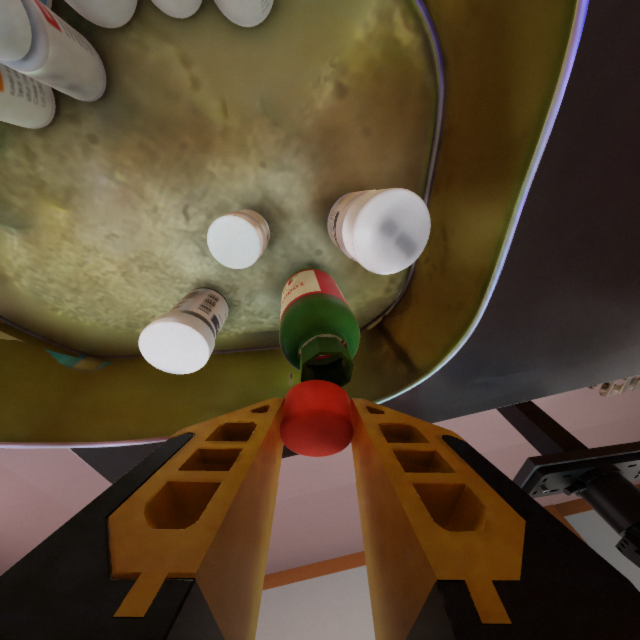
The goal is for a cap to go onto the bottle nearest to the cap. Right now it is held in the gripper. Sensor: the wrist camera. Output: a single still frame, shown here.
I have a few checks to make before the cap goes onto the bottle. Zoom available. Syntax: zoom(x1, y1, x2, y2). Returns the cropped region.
zoom(250, 310, 380, 440)
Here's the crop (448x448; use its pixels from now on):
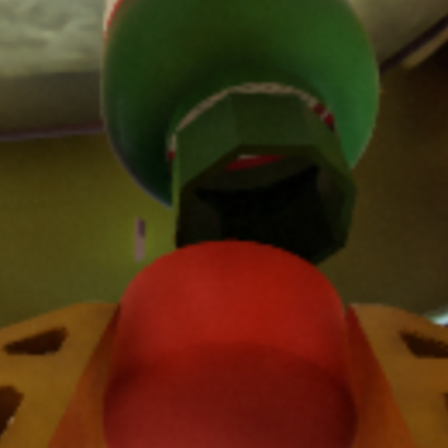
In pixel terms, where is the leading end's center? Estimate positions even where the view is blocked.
[230, 322]
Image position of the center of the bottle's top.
[265, 218]
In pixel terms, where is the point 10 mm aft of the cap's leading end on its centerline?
[229, 395]
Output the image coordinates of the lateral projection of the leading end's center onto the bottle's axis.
[268, 234]
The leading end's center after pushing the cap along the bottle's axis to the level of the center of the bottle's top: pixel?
[228, 306]
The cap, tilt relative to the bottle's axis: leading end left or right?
Right
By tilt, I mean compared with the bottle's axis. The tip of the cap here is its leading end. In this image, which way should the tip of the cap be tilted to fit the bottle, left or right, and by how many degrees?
Left, 7 degrees
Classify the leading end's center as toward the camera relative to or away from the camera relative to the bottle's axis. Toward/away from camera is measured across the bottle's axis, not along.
Away
